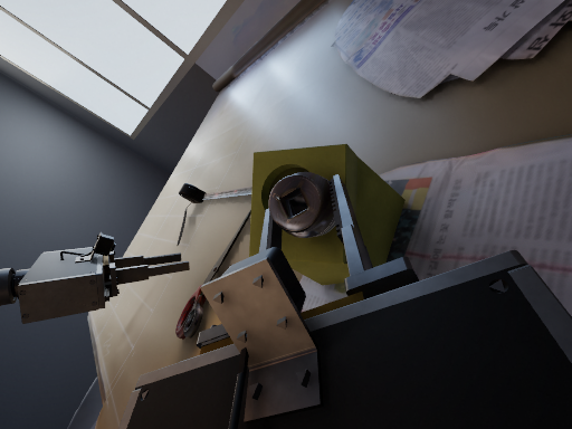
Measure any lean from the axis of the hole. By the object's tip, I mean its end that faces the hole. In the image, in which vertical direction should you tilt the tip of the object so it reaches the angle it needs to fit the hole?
Down
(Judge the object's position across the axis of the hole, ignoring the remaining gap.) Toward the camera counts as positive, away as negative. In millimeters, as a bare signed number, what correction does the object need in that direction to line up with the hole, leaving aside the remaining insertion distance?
-22.6
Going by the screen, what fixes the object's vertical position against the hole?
Bring it higher
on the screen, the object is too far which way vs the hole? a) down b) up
a
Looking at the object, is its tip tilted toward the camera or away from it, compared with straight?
away
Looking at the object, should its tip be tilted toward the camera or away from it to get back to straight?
toward
